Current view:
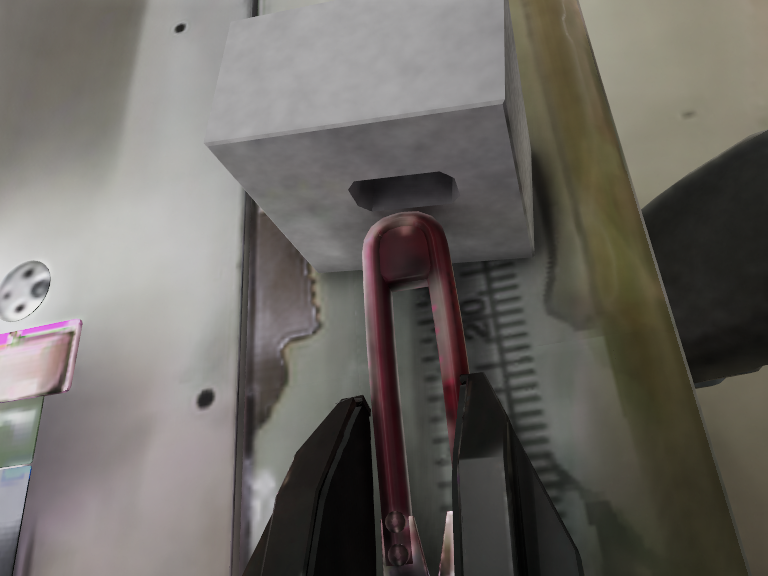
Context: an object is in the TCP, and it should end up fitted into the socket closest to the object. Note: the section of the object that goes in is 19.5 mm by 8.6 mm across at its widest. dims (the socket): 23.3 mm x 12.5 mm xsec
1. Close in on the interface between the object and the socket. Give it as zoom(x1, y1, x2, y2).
zoom(100, 100, 560, 560)
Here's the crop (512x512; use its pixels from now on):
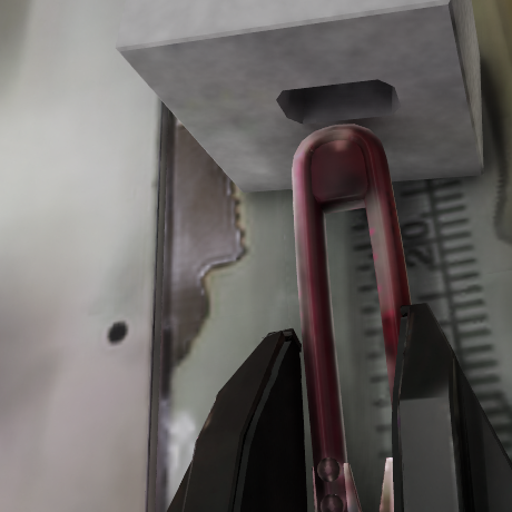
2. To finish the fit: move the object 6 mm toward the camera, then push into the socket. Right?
Not yet. Swing the object's rear end 9 degrees left and 3 degrees toward the camera, pivoting on its leading end. Twist it 5 degrees counterclockwise, as seen from its rear end. Then make that move, and guide it straight in.
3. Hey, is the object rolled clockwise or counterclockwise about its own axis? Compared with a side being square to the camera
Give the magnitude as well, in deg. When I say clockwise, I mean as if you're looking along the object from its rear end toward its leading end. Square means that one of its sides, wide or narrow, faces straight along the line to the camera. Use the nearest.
Counterclockwise, 7 degrees
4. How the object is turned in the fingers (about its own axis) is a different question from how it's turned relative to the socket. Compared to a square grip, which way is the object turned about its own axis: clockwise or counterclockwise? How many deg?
Clockwise, 6 degrees
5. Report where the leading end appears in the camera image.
(336, 130)
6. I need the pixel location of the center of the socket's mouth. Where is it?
(338, 103)
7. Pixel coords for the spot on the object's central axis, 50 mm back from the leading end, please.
(362, 384)
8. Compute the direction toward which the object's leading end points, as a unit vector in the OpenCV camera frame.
[-0.08, -0.93, 0.36]
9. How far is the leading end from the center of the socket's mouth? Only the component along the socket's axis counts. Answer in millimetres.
2 mm
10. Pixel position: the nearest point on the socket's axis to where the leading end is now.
(337, 113)
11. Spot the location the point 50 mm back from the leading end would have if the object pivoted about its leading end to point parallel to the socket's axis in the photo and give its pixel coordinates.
(320, 381)
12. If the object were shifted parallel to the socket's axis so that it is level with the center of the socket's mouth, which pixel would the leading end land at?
(337, 120)
